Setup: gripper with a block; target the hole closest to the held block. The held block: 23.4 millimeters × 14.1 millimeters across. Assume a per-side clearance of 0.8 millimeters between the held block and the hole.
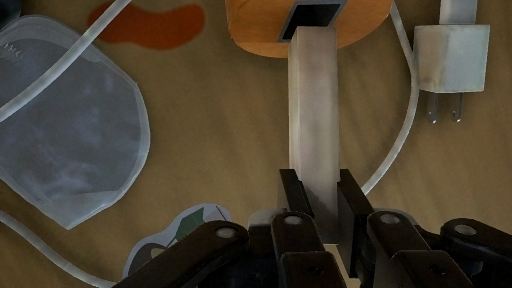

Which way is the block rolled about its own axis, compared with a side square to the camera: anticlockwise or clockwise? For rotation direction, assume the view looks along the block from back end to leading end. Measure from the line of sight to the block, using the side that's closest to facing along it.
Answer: clockwise

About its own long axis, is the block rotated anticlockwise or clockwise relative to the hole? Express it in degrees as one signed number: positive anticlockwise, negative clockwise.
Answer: 6

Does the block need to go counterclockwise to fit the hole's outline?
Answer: No

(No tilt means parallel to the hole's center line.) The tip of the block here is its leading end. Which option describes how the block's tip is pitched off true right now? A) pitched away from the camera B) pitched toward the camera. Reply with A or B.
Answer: B

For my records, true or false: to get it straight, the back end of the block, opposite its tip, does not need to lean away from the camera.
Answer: True

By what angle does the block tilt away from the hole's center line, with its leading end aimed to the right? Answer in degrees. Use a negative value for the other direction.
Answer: 8

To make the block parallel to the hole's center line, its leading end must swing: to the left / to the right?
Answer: left

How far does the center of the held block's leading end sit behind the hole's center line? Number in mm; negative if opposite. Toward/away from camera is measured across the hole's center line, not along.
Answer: 3.5
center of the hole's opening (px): (309, 22)
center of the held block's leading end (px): (310, 37)
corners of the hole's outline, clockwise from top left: (297, 4), (341, 3), (320, 38), (281, 39)
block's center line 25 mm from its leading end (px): (311, 103)
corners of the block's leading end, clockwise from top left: (296, 25), (336, 26), (322, 47), (287, 46)
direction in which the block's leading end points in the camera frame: [-0.01, -0.99, 0.11]
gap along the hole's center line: 4.1 mm
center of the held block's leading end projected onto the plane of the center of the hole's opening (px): (309, 27)
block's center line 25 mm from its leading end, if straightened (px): (321, 100)
